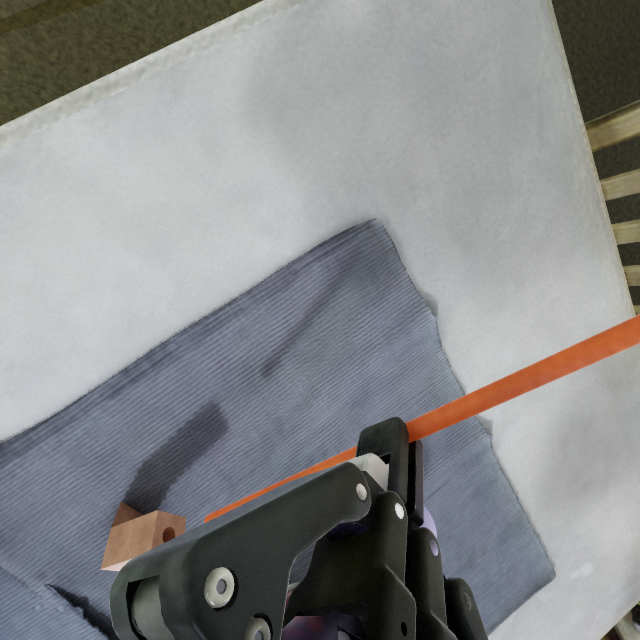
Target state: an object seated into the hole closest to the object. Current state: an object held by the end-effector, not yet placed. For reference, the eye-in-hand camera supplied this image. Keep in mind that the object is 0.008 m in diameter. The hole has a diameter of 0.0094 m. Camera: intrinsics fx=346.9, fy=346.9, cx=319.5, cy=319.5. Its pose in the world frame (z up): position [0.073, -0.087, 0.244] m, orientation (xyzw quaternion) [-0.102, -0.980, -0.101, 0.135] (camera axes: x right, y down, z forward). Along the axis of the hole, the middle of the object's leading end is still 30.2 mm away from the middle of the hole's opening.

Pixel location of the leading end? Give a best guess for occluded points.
(209, 522)
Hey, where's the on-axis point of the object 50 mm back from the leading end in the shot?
(273, 493)
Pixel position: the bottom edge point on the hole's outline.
(170, 545)
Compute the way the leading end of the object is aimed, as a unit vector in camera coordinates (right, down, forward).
[-0.77, 0.51, 0.39]
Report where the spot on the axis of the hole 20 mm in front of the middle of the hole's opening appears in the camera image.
(195, 526)
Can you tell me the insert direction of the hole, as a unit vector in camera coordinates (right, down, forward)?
[-0.87, 0.43, 0.26]
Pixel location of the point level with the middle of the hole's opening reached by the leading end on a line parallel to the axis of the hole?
(169, 536)
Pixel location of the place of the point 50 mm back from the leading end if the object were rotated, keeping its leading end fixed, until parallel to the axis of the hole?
(284, 496)
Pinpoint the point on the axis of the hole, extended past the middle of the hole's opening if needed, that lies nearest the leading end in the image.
(209, 521)
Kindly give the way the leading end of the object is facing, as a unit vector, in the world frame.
[0.74, 0.45, -0.50]
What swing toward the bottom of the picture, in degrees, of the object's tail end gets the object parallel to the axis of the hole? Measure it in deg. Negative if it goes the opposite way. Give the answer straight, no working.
+3.2
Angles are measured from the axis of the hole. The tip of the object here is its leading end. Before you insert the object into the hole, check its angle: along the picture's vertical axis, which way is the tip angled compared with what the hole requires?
Down
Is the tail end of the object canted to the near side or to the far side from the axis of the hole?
Near side
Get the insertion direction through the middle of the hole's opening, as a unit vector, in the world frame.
[0.85, 0.32, -0.42]
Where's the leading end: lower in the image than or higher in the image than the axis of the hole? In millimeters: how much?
Lower, 0.3 mm
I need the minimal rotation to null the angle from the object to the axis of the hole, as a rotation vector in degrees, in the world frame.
[-2, -6, -8]
